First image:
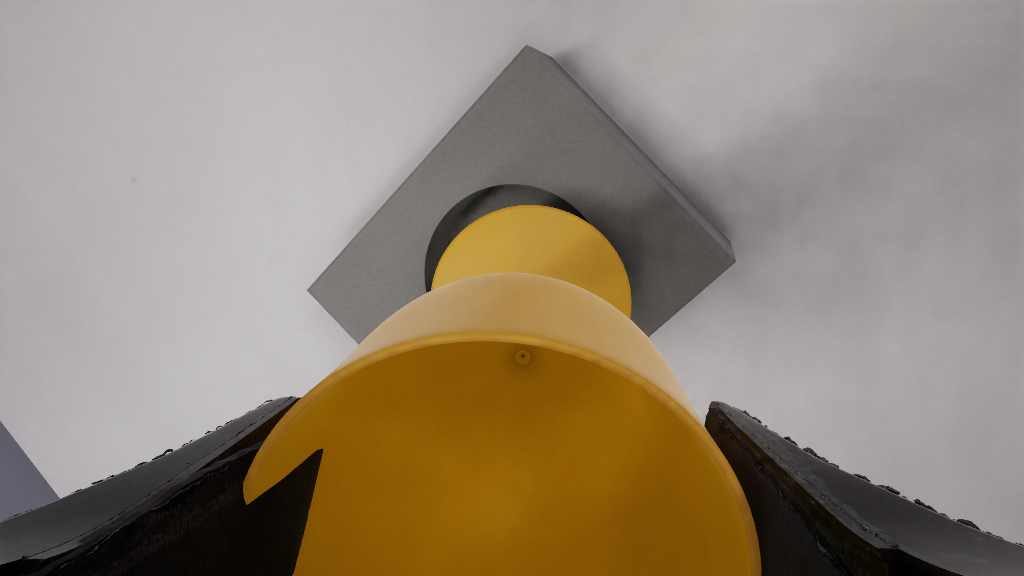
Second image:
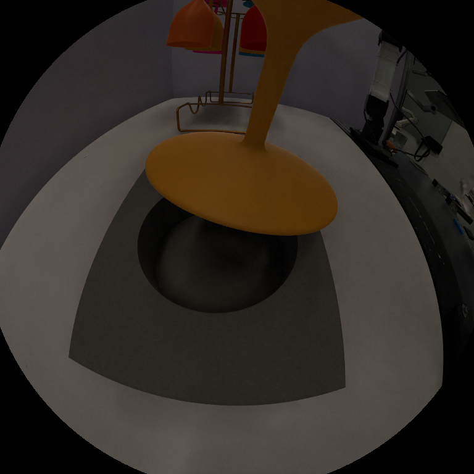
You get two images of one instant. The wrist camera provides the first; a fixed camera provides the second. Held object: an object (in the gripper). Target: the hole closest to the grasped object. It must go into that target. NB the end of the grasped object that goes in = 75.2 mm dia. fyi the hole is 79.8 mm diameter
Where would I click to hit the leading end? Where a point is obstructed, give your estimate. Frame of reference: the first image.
(530, 304)
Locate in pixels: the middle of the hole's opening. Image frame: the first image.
(514, 279)
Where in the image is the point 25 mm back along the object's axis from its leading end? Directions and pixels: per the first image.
(527, 323)
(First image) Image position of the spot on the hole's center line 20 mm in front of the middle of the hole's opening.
(501, 290)
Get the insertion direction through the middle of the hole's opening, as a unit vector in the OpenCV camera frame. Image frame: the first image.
[0.24, -0.21, 0.95]
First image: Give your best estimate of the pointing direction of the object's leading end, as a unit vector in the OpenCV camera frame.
[0.06, -0.24, 0.97]
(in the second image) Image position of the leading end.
(247, 163)
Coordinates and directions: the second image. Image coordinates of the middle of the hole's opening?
(216, 228)
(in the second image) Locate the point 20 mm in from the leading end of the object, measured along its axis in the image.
(261, 115)
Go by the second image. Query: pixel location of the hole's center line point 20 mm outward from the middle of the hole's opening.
(215, 196)
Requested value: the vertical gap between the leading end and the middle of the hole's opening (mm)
31.1
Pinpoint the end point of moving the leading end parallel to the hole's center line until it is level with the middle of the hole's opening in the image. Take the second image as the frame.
(241, 217)
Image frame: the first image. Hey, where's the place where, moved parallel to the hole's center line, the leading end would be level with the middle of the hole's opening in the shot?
(546, 287)
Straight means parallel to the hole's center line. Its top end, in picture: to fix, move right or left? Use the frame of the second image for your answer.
left
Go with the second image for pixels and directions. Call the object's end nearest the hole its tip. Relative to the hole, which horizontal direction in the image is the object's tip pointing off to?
Left
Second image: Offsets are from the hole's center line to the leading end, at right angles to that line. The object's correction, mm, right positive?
-11.7 mm
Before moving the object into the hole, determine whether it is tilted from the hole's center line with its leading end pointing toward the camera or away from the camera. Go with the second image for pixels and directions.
Toward
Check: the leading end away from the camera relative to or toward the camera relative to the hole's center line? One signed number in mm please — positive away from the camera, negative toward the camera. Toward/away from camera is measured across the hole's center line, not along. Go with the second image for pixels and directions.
+7.8
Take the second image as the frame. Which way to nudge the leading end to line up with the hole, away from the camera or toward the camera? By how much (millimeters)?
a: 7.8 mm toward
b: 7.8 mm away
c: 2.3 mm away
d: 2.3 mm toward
a
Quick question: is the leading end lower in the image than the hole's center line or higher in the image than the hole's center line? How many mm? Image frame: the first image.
2.4 mm lower
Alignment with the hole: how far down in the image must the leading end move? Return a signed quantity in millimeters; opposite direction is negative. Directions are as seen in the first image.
-2.4
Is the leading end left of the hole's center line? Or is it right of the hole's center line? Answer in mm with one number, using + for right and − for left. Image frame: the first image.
+13.9
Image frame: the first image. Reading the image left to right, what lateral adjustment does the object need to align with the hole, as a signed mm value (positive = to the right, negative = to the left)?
-13.9 mm
